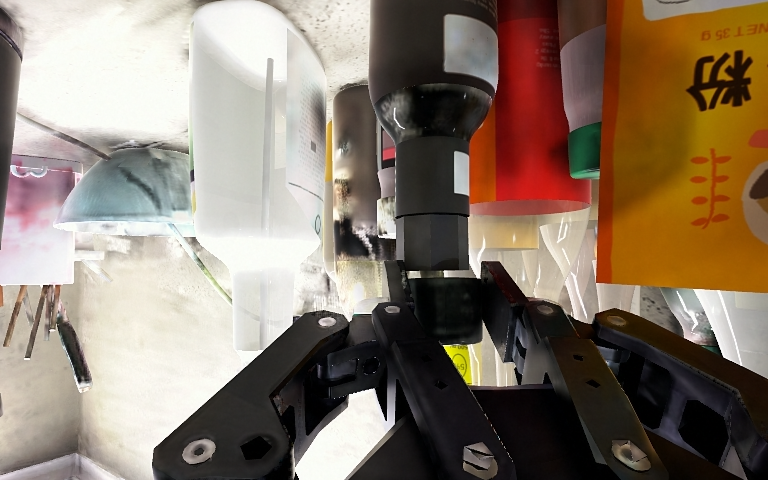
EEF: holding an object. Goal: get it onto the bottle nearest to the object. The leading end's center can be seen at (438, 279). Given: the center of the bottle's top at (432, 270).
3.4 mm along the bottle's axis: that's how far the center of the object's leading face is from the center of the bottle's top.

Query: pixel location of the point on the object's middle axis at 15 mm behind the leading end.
(439, 317)
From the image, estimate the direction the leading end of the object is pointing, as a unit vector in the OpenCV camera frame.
[-0.01, -0.99, 0.13]
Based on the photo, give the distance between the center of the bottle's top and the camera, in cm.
17.6 cm
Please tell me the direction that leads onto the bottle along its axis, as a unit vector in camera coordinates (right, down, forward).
[-0.01, -1.00, 0.07]
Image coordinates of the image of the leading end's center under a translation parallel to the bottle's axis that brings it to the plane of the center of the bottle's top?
(438, 270)
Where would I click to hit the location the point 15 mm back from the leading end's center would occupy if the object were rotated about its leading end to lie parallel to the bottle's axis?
(439, 317)
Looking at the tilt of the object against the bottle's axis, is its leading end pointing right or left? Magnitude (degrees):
Left, 1°
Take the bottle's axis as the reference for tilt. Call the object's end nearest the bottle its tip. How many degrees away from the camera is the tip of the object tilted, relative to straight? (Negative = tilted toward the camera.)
4°
